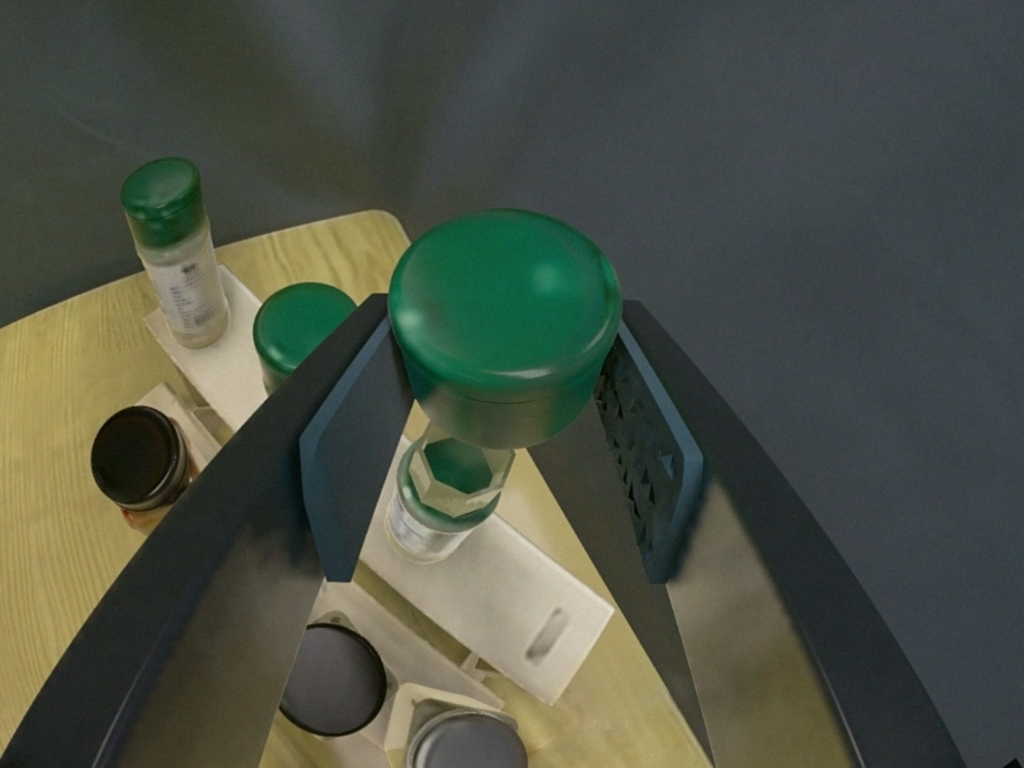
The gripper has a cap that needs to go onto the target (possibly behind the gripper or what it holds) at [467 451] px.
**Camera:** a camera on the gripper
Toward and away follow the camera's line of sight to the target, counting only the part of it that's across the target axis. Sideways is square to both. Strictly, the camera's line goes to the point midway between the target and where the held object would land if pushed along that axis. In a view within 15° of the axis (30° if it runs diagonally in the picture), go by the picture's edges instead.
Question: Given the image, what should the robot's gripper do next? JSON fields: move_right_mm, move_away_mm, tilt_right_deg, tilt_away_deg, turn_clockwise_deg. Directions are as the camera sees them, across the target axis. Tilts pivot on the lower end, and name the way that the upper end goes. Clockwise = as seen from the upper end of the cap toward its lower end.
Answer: {"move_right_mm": 2.5, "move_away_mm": 6.8, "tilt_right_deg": 13, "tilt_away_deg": 7, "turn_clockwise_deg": 0}
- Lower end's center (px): [502, 363]
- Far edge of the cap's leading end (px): [537, 298]
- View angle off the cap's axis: 32°
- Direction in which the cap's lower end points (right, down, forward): [-0.03, 0.49, 0.87]
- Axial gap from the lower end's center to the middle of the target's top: 54.6 mm
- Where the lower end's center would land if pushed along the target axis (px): [448, 465]
